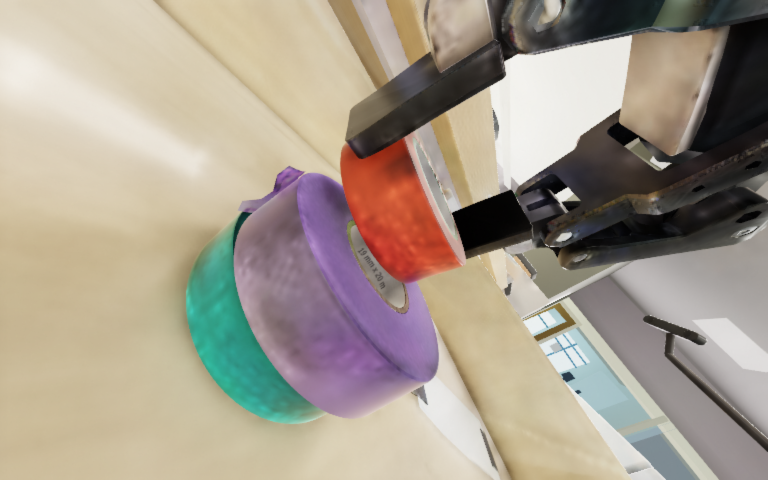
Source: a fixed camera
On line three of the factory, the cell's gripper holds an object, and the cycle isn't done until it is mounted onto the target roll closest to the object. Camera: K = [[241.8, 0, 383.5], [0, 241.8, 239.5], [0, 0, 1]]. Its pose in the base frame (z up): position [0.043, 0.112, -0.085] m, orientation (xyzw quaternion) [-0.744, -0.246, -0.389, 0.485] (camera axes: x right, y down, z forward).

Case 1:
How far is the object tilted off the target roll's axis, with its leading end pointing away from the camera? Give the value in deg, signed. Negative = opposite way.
9
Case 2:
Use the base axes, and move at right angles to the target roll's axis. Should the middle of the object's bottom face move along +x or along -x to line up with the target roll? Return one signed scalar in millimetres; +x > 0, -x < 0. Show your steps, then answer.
Move down in the image ≈ 13.4 mm, along [0.94, -0.34, 0.00]
Move farther from the camera ≈ -8.6 mm, along [0.34, 0.94, 0.00]
x: 13.4 × 0.94 + -8.6 × 0.34 = 9.7 mm
Answer: 9.7
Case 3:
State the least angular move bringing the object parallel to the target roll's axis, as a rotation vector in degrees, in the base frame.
[-12, -7, 0]
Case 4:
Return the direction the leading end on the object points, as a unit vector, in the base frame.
[-0.12, 0.20, -0.97]
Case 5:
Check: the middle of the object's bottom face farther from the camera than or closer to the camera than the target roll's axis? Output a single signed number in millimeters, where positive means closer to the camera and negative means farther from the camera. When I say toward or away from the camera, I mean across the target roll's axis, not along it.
-8.6
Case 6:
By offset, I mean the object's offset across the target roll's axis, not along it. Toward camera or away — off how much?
8.6 mm away from the camera.
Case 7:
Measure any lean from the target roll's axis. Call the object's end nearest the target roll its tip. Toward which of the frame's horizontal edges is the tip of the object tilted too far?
Toward the top edge
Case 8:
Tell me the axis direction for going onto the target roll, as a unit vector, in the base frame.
[0.00, 0.00, -1.00]
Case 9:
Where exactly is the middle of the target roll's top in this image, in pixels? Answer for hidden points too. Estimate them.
(381, 262)
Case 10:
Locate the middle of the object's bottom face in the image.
(385, 213)
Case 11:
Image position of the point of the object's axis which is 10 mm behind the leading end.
(411, 201)
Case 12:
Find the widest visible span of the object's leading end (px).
154
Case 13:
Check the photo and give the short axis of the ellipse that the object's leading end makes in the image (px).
51
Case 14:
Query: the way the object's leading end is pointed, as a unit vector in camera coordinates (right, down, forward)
[-0.86, 0.35, 0.37]
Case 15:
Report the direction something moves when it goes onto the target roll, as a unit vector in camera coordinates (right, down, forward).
[-0.82, 0.53, 0.23]
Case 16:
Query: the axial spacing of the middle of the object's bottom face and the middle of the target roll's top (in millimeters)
9.0
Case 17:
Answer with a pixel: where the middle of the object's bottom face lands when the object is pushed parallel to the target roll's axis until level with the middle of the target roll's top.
(365, 226)
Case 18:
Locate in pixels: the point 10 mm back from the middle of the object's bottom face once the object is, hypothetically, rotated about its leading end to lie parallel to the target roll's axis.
(409, 196)
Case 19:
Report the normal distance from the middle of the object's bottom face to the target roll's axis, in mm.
15.9
